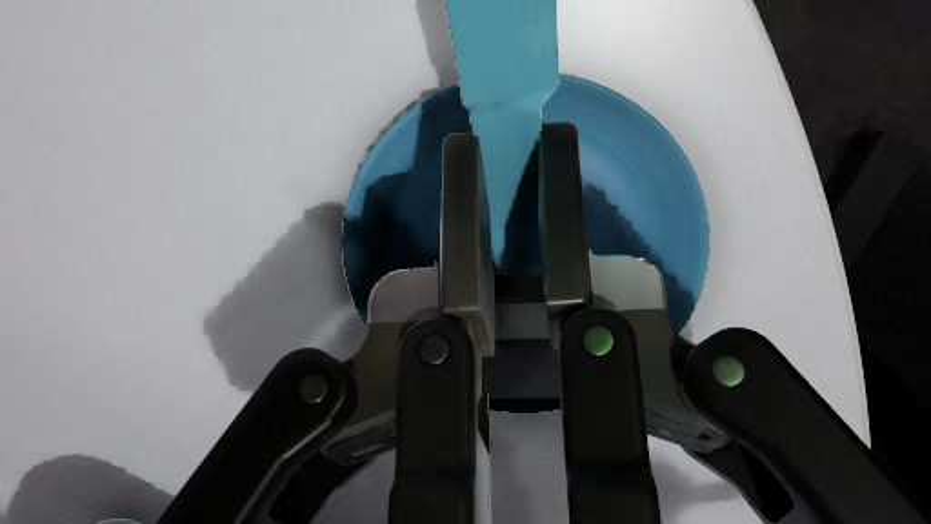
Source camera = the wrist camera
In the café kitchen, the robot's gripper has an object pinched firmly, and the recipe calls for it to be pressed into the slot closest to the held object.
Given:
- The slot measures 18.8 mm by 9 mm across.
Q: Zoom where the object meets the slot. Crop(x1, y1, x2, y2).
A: crop(390, 60, 690, 360)
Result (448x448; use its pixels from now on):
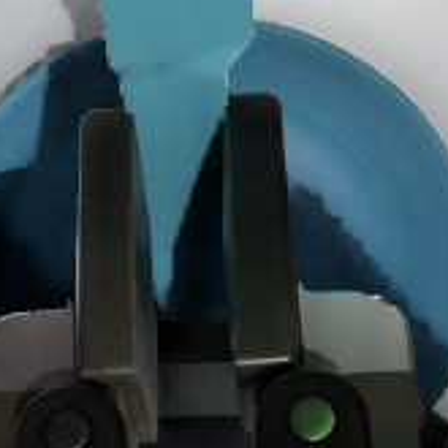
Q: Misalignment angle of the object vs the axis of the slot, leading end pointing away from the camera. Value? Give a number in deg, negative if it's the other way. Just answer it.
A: 4
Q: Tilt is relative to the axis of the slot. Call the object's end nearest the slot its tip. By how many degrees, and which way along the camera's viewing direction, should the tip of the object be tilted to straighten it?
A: 4° toward the camera
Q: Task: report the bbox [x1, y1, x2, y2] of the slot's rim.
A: [144, 316, 260, 364]
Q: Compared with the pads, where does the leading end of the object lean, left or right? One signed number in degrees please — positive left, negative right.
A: -1
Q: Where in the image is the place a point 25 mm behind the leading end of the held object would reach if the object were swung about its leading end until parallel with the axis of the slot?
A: (188, 209)
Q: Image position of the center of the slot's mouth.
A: (202, 340)
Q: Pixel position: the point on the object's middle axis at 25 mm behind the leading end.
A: (190, 218)
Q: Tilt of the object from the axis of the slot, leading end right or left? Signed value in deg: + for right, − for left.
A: 0
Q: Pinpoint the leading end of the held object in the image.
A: (202, 316)
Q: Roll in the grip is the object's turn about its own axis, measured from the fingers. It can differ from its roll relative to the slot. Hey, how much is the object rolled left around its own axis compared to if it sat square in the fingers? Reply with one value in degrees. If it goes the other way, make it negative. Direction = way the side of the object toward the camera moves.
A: 3
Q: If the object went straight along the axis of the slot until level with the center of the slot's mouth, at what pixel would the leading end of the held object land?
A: (207, 355)
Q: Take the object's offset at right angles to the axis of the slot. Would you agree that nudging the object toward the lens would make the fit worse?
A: Yes
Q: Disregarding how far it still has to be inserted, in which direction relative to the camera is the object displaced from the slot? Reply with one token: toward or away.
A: toward
